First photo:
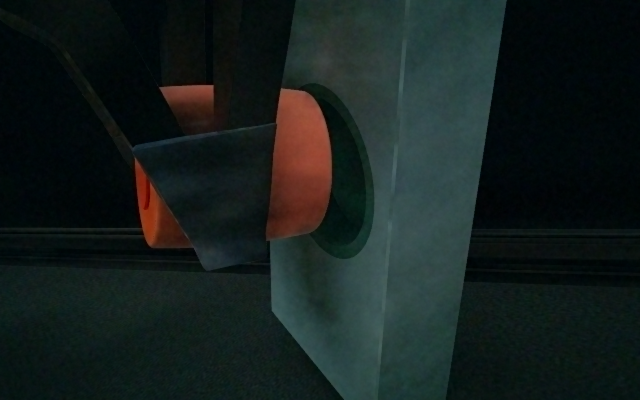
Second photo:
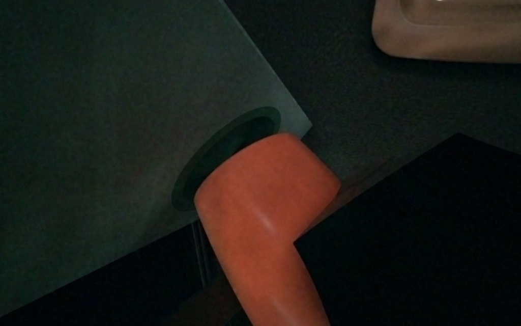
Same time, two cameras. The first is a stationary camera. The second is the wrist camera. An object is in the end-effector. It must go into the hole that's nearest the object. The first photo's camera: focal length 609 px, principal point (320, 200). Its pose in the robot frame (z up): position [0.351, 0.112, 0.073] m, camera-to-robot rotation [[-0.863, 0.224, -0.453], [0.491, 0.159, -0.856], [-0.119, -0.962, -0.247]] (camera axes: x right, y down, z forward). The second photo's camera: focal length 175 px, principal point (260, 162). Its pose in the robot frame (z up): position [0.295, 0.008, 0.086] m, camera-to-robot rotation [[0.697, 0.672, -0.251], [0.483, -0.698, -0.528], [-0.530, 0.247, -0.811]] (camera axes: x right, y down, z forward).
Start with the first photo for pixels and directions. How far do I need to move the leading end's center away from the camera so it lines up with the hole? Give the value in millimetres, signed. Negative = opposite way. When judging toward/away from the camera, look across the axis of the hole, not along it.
+6.7
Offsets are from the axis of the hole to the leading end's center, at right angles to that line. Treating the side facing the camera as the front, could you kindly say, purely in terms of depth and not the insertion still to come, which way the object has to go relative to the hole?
Toward the back
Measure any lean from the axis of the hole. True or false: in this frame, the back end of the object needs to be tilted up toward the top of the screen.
False
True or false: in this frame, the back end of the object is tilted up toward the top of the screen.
True
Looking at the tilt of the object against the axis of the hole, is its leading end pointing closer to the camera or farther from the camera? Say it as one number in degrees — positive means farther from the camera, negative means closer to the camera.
-4
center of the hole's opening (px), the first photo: (323, 173)
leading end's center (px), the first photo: (304, 162)
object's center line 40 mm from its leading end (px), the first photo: (142, 169)
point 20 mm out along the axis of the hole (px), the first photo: (256, 188)
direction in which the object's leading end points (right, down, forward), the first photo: [0.92, -0.06, 0.39]
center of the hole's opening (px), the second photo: (234, 163)
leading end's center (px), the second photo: (249, 172)
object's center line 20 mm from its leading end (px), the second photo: (287, 229)
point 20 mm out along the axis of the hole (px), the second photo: (273, 203)
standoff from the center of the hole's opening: 8.2 mm
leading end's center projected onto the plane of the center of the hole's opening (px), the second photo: (231, 155)
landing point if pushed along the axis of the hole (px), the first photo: (331, 156)
